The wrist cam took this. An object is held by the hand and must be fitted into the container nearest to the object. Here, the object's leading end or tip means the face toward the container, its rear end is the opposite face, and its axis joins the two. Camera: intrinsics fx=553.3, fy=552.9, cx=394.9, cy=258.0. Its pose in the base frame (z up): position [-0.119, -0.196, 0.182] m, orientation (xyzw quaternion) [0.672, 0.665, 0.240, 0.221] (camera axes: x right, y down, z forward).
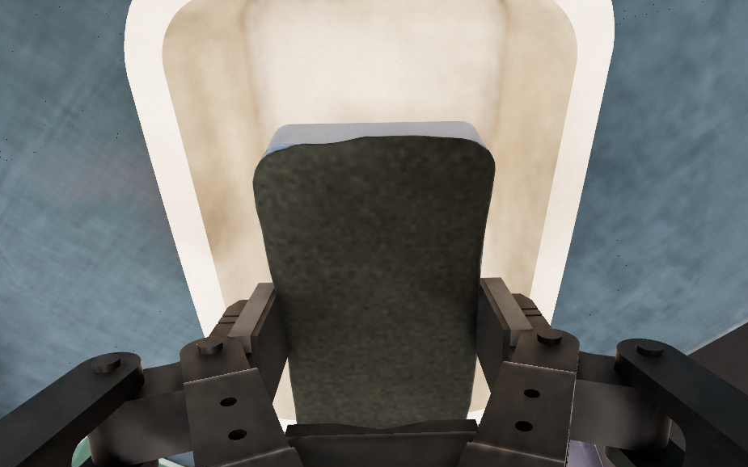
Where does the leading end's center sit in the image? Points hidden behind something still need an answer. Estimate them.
(380, 290)
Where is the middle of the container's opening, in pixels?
(377, 263)
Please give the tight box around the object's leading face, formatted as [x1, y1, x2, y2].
[269, 118, 480, 412]
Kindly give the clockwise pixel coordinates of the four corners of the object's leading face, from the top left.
(269, 122), (480, 118), (457, 408), (309, 412)
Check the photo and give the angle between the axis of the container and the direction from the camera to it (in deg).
38
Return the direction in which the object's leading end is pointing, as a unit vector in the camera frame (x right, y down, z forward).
[-0.04, -0.55, 0.84]
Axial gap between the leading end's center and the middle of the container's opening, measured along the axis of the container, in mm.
6.8 mm
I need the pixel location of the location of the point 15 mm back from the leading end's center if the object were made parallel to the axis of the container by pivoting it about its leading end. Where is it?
(380, 325)
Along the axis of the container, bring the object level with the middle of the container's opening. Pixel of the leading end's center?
(380, 276)
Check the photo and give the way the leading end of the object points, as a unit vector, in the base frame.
[0.08, -0.01, -1.00]
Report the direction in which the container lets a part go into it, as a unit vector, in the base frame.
[0.00, 0.00, -1.00]
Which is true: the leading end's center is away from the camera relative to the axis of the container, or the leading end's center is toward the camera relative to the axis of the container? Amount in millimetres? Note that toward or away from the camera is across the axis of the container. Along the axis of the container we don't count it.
5.5 mm away
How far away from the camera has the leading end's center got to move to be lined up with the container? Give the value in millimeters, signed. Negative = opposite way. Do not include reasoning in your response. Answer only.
-5.5
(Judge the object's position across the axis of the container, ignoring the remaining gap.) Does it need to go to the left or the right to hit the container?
left
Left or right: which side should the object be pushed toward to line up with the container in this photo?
left
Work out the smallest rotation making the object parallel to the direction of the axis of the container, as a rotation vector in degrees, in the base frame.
[0, 5, 0]
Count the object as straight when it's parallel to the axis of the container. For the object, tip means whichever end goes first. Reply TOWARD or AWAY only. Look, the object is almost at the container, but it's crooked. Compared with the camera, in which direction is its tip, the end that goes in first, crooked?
AWAY
